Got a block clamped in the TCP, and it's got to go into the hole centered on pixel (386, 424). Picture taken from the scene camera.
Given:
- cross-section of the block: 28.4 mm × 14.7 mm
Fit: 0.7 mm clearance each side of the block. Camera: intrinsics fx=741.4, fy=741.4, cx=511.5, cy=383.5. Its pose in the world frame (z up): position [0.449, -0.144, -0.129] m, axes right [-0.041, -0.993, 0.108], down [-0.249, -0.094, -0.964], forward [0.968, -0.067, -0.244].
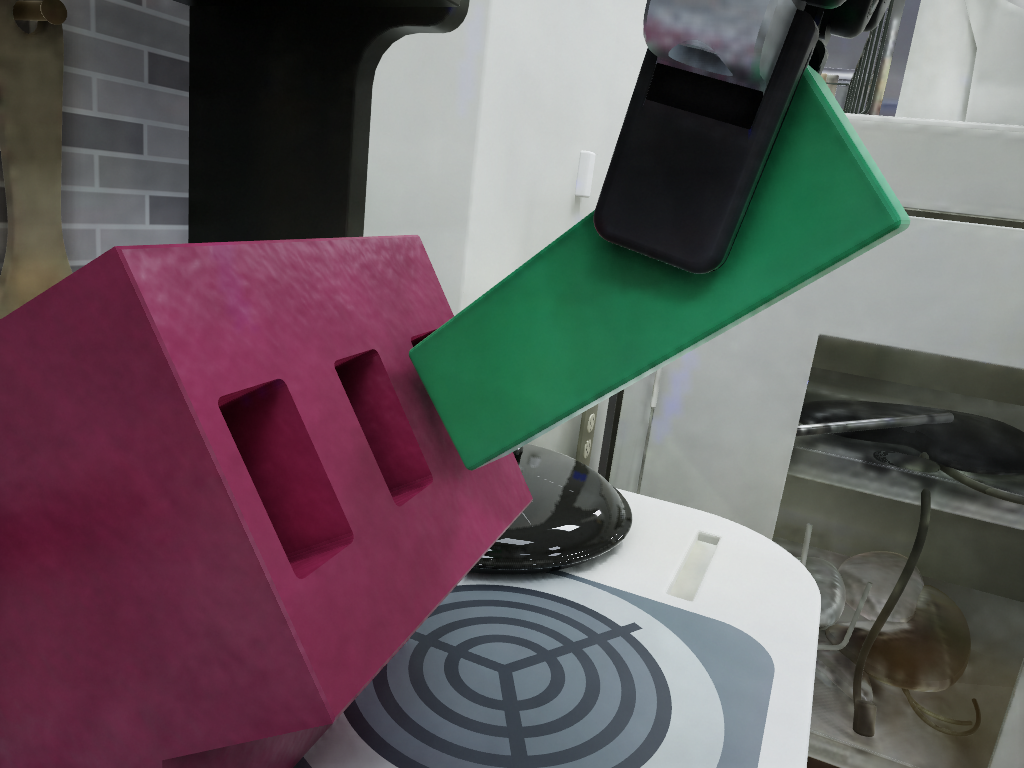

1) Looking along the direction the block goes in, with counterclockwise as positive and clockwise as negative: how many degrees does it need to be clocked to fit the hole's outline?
7°
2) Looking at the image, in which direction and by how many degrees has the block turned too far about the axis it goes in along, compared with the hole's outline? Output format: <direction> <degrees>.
clockwise 7
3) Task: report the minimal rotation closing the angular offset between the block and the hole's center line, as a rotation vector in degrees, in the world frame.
[11, 2, 9]
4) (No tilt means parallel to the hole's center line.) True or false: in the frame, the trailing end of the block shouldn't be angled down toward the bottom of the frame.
False
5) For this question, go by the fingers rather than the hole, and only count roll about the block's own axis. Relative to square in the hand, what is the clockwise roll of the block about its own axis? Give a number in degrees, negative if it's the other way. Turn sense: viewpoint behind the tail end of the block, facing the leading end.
6
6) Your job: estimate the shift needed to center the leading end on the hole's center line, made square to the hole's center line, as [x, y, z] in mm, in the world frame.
[-16.1, 8.1, 2.2]
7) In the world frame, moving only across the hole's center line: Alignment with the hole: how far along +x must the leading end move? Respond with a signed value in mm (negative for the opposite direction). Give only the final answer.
-16
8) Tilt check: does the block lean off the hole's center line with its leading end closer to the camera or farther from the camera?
farther
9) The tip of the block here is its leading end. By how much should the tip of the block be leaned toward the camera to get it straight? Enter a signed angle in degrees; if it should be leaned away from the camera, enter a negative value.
11°
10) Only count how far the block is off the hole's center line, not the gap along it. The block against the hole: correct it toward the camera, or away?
toward the camera
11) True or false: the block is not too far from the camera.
False
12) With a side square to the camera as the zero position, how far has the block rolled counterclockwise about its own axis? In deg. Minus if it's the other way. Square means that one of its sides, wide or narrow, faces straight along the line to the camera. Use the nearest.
-10
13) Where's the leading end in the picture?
(455, 405)
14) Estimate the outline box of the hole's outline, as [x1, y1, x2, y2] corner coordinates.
[332, 347, 434, 508]
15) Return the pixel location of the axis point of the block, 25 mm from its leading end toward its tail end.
(540, 350)
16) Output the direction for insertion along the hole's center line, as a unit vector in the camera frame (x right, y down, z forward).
[-0.86, 0.34, 0.39]
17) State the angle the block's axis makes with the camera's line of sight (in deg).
52
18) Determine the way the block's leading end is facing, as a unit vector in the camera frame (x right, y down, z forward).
[-0.70, 0.45, 0.56]
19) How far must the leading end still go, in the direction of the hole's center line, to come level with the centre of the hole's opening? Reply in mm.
6 mm
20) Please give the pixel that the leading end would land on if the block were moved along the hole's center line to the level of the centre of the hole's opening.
(432, 415)
